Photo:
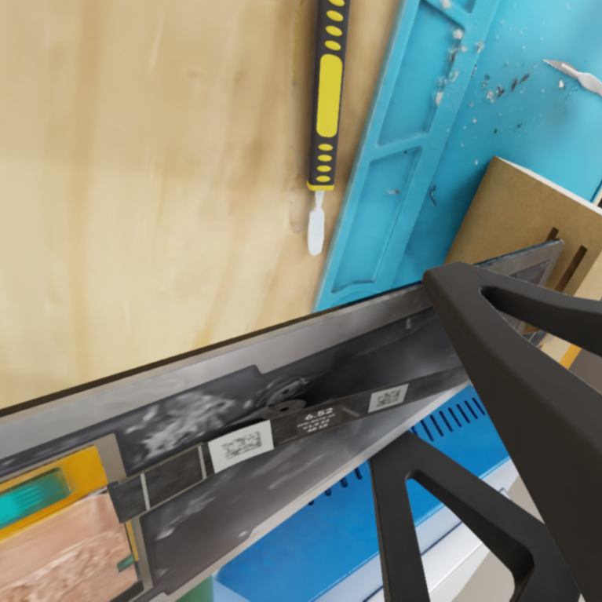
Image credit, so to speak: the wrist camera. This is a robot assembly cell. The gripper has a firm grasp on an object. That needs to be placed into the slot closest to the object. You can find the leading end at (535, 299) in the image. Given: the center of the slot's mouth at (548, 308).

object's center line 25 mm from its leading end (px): (507, 315)
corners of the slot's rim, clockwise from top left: (581, 244), (588, 249), (518, 364), (513, 358)
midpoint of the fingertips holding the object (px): (408, 365)
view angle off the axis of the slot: 31 deg
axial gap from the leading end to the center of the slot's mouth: 8.1 mm
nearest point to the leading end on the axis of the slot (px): (539, 309)
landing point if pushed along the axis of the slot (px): (543, 298)
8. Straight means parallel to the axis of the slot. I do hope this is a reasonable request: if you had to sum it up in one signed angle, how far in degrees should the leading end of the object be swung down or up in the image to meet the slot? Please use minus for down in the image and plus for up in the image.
-12°
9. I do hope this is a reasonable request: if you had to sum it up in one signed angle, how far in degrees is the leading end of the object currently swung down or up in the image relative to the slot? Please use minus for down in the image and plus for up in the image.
+12°
